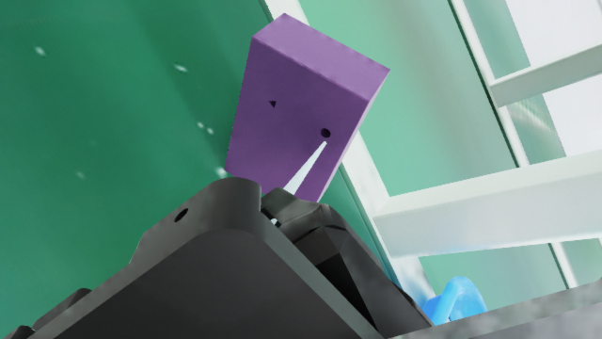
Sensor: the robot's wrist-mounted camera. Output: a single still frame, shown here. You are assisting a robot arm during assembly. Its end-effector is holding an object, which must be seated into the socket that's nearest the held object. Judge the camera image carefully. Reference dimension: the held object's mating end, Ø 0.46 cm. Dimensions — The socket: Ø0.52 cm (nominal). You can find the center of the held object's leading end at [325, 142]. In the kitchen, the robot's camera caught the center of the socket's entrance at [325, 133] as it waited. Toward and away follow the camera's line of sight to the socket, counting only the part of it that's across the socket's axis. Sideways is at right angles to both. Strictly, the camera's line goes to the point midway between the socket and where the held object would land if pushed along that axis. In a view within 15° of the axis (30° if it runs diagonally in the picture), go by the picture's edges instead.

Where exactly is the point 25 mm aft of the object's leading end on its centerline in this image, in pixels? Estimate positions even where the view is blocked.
[293, 184]

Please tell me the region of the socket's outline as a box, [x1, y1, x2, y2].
[320, 128, 330, 137]

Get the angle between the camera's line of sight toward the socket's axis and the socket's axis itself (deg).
41.5°

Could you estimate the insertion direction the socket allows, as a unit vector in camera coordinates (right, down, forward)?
[0.43, -0.60, 0.67]

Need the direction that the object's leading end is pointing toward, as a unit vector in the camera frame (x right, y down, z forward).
[0.54, -0.72, 0.45]

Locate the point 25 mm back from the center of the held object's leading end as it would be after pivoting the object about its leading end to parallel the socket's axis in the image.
[300, 177]

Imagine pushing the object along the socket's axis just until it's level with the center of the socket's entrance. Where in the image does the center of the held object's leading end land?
[334, 129]

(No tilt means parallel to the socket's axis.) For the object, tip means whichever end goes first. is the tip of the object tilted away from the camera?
no

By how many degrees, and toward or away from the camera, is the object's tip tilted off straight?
15.9 degrees, toward the camera.

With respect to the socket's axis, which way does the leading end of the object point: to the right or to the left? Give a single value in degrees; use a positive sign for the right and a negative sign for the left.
1.0

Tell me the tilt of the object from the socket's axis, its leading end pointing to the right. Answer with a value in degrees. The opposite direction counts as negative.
1.0

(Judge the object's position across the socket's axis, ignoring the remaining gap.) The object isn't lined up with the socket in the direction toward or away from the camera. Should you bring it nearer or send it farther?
Farther

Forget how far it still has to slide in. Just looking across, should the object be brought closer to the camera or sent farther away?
farther away
